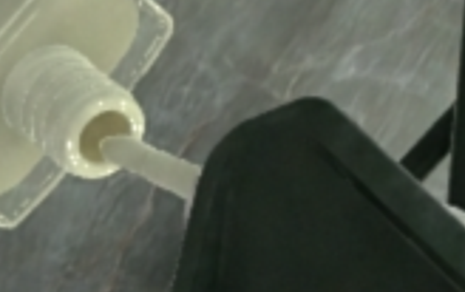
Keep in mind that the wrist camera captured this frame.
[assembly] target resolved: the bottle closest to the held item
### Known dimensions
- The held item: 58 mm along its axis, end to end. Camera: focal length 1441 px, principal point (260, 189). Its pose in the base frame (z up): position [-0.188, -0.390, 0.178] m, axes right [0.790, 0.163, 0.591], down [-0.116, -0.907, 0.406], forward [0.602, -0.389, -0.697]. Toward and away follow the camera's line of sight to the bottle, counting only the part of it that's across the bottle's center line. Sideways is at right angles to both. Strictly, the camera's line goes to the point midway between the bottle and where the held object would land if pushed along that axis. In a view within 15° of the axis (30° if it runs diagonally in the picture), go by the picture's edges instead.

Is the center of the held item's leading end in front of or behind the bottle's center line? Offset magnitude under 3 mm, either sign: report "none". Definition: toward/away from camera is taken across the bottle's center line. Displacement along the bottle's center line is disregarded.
none
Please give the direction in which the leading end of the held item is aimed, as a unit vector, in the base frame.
[0.01, -0.15, -0.99]
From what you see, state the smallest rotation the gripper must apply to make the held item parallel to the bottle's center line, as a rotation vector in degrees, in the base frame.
[9, 1, 0]
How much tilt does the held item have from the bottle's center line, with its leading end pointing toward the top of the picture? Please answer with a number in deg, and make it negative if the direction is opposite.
-7
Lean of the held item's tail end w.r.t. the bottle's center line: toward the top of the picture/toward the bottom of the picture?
up
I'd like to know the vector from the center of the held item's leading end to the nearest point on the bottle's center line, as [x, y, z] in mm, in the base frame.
[0.4, 0.2, 0.0]
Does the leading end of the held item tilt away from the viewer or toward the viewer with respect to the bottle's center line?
away
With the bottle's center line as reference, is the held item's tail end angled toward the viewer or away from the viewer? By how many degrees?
toward, 6°
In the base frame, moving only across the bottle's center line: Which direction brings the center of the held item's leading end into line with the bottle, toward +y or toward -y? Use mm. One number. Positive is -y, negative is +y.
-0.2
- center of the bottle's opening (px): (105, 137)
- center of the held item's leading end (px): (108, 143)
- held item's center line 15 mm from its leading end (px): (179, 176)
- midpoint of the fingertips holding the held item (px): (429, 180)
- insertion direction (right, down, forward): [-0.59, -0.41, 0.70]
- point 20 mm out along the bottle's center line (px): (200, 208)
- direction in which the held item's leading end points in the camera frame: [-0.60, -0.27, 0.75]
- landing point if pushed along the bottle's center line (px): (102, 139)
